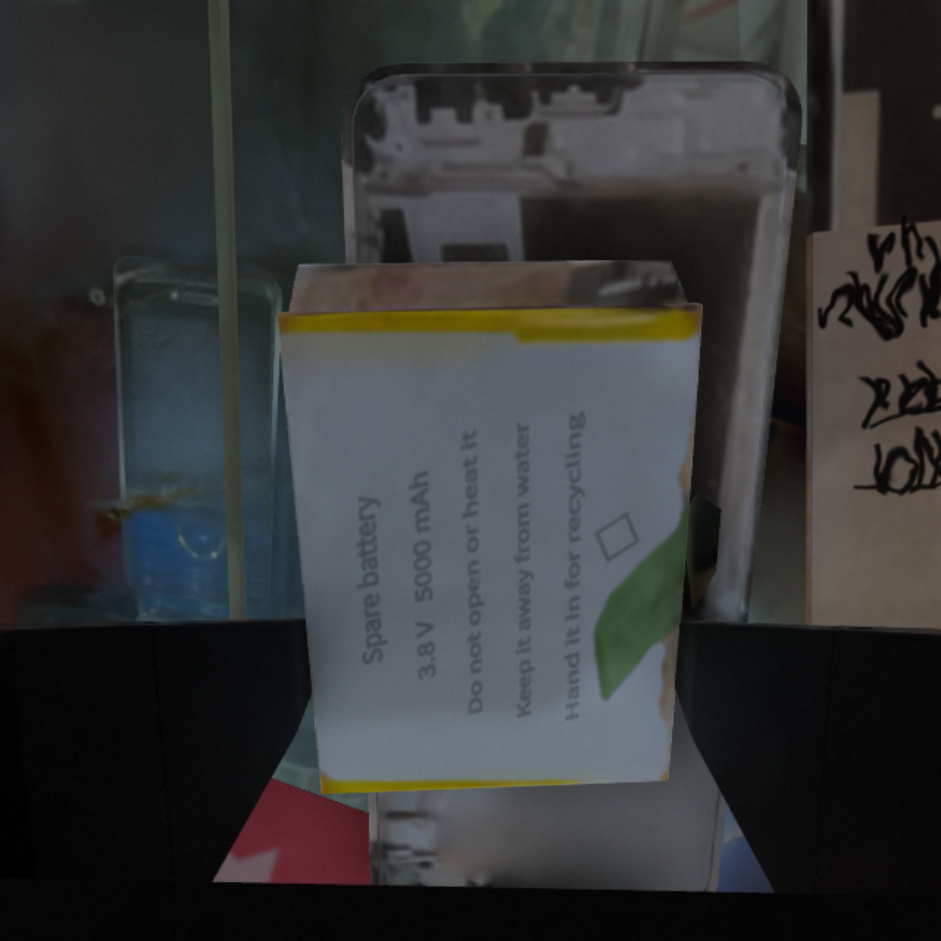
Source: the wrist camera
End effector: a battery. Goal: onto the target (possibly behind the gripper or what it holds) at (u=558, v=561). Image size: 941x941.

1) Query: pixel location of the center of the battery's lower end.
(492, 546)

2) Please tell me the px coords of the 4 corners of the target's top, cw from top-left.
(334, 56), (814, 59), (718, 924), (371, 929)

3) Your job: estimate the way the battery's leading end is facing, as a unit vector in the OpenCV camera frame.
[-0.01, -0.32, 0.95]

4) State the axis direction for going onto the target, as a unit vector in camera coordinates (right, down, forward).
[-0.02, -0.28, 0.96]

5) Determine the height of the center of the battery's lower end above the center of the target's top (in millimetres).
3.2 mm

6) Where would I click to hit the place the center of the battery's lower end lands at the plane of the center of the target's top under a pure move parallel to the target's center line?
(491, 538)

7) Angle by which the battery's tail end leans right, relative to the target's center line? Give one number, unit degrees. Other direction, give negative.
-1

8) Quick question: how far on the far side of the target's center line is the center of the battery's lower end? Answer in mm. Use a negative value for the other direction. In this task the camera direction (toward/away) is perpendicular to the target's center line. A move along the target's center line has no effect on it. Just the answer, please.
-6.5

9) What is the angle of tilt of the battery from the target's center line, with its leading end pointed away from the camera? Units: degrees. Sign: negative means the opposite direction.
-2

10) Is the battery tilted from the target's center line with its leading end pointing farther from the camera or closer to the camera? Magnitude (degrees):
Closer, 2 degrees

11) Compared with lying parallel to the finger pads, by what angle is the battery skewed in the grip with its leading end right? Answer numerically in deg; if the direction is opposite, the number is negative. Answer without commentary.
-3

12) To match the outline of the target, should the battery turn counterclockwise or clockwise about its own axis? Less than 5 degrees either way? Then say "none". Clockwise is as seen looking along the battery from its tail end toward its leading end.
none

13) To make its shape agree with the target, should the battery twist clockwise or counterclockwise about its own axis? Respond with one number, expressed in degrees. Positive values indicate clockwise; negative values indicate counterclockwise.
1
